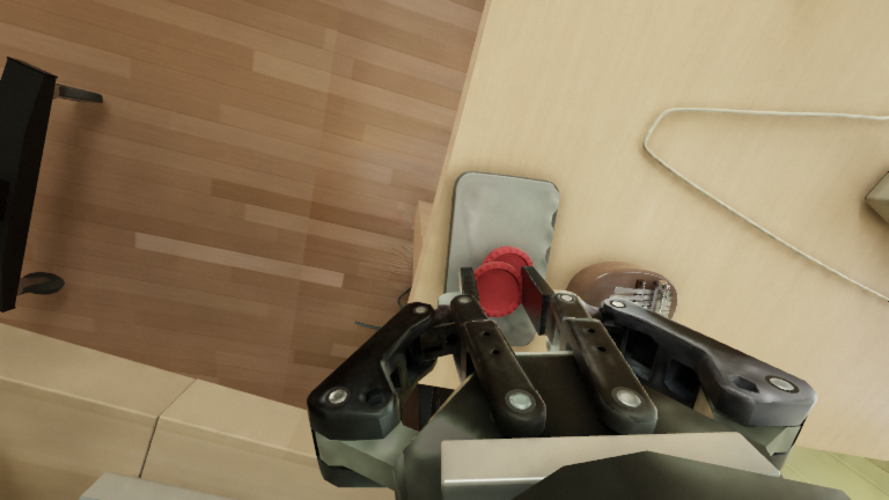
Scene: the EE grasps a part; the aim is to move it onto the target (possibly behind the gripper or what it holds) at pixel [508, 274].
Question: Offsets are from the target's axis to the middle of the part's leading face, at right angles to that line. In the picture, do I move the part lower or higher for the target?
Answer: Move it higher in the picture.
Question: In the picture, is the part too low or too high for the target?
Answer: It's too low in the picture.
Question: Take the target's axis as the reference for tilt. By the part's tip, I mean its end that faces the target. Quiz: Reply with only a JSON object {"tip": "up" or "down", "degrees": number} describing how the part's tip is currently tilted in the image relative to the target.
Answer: {"tip": "down", "degrees": 5}
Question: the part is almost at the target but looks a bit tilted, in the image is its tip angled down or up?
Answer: its tip is angled down.
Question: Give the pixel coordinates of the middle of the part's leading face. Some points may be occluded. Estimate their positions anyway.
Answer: (494, 287)
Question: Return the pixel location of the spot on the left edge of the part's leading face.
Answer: (467, 287)
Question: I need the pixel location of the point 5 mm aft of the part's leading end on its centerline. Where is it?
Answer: (496, 290)
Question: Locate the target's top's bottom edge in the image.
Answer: (507, 299)
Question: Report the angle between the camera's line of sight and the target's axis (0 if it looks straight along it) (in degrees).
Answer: 26°
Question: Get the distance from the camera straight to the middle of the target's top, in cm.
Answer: 18.2 cm
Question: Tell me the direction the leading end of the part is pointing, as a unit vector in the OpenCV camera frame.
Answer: [-0.01, -0.18, 0.98]
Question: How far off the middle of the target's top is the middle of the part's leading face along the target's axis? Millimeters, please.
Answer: 5.9 mm
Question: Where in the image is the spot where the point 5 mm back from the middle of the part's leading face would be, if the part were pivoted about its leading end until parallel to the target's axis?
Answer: (497, 291)
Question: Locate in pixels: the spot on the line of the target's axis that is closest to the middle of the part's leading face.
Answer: (511, 277)
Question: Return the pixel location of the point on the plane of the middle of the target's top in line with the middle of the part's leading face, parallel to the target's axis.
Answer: (492, 284)
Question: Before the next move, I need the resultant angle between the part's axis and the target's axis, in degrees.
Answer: 7°
